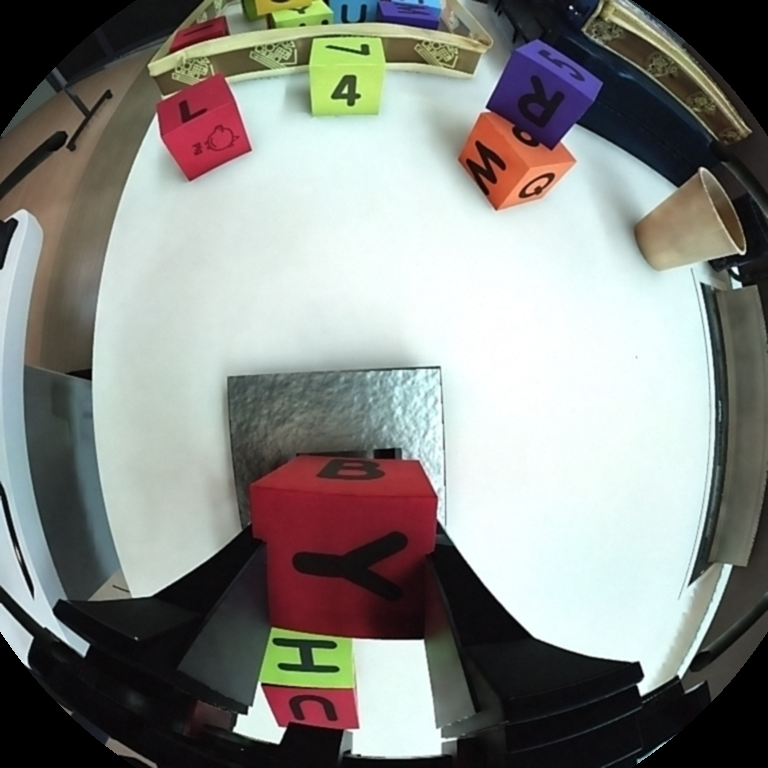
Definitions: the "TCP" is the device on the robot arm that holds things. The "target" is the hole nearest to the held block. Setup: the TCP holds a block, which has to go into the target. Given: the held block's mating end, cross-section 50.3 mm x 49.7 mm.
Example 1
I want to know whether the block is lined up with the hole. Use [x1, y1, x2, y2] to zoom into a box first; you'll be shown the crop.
[270, 350, 510, 590]
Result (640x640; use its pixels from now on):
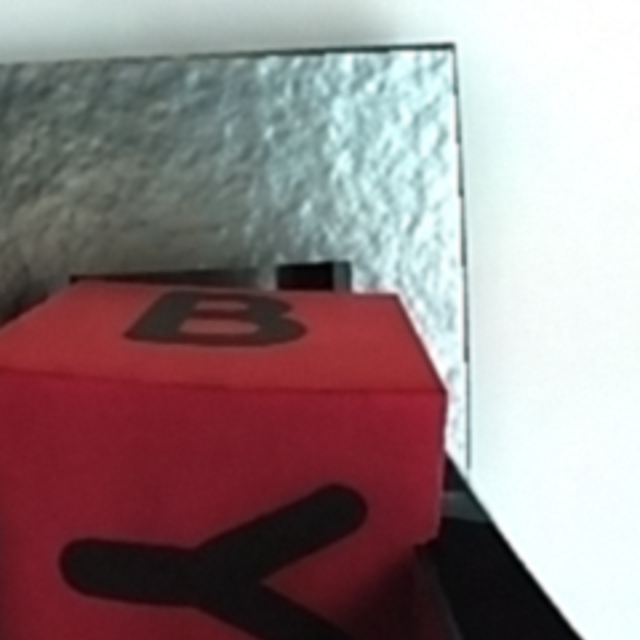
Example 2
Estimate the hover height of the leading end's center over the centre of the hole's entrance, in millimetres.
9
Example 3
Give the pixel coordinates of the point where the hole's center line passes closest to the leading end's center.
(209, 432)
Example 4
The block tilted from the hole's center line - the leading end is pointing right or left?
Right
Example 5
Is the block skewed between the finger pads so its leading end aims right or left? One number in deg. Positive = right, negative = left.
-0.2
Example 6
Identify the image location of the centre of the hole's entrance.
(208, 413)
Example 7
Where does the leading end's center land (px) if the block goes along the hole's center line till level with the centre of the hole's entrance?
(232, 418)
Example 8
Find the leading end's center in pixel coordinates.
(234, 437)
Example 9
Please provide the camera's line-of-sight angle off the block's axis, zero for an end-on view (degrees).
21.5
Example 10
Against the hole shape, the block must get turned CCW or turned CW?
CCW
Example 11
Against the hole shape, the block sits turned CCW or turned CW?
CW
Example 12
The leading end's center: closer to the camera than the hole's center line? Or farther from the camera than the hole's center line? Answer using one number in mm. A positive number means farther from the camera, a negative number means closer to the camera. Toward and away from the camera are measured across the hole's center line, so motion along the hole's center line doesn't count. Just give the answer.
1
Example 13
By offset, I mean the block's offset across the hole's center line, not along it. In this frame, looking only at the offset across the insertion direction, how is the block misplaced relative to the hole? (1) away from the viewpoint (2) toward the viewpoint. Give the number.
1
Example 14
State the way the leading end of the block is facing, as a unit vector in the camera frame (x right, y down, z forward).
[0.01, 0.05, 1.00]
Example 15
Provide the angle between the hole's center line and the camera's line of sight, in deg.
19.3
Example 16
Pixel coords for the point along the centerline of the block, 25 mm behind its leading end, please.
(216, 502)
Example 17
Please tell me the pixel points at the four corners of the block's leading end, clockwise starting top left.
(79, 278), (399, 292), (384, 573), (87, 556)
